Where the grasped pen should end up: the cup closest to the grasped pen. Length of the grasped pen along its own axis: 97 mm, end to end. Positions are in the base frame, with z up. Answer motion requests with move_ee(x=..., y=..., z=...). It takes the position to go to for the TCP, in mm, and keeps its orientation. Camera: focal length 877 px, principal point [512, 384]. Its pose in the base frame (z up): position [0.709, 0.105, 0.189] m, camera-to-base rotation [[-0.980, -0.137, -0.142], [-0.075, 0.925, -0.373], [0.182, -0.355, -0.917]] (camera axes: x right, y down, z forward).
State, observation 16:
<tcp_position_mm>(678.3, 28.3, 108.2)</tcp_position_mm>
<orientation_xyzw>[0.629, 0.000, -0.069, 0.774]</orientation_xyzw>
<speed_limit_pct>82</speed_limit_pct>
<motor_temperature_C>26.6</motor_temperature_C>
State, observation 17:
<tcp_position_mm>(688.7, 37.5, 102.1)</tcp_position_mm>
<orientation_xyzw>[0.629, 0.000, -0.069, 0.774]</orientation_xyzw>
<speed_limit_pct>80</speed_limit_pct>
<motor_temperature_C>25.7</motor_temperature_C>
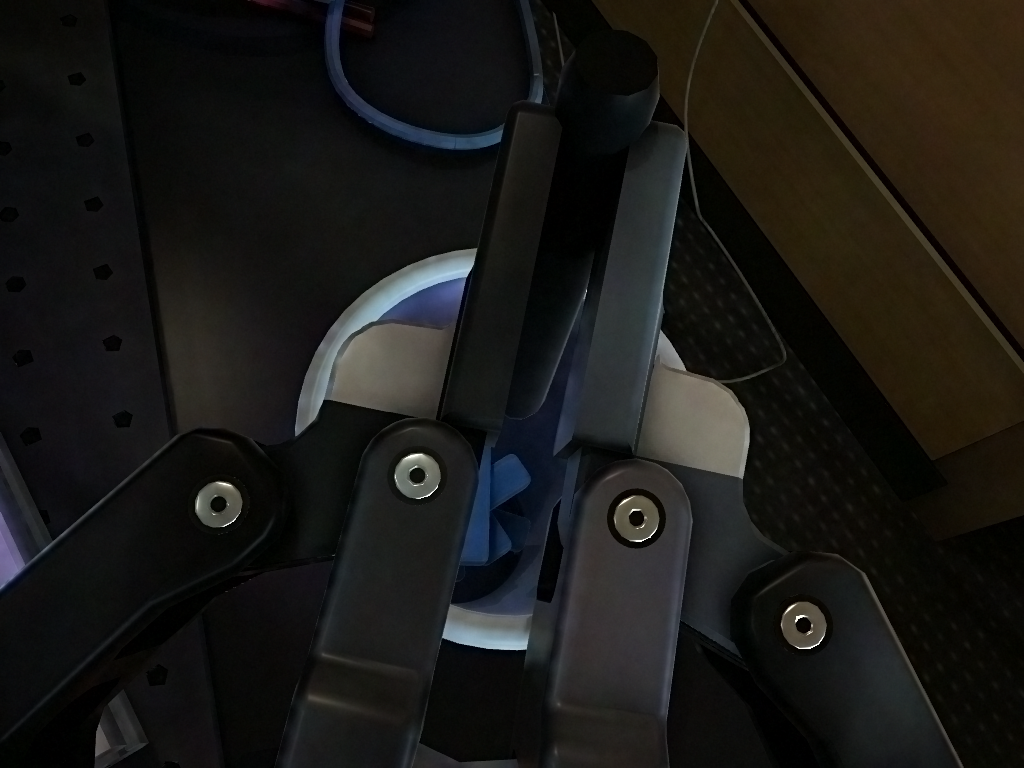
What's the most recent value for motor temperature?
25.7 C

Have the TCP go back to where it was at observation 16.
move_ee(x=678.3, y=28.3, z=108.2)

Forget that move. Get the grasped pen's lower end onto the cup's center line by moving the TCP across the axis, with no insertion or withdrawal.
move_ee(x=688.1, y=41.4, z=102.1)
